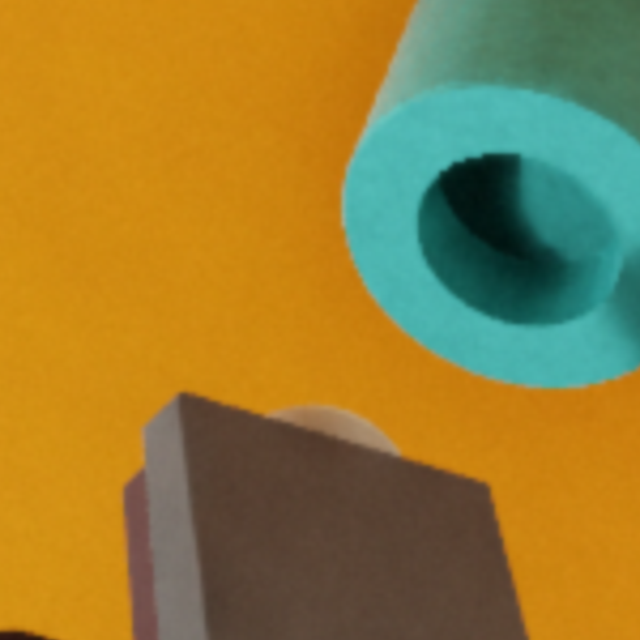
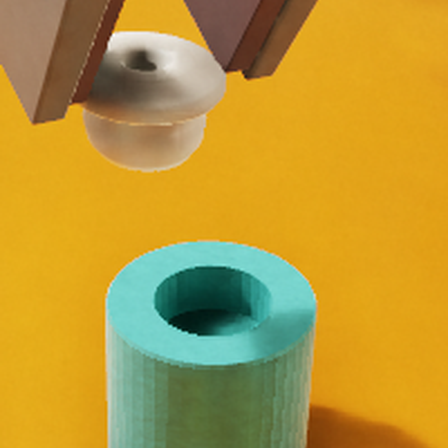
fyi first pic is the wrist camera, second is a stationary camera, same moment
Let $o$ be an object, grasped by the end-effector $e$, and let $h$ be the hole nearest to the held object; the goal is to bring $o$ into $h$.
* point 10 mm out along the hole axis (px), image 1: (491, 337)
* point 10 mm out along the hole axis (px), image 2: (215, 234)
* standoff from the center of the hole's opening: 2.2 cm
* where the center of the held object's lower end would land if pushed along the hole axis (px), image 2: (145, 295)
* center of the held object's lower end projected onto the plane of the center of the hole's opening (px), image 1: (408, 253)
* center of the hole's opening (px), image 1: (517, 241)
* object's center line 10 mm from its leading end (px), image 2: (145, 70)
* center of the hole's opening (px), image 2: (213, 300)
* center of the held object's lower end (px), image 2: (145, 147)
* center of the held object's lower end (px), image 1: (331, 472)
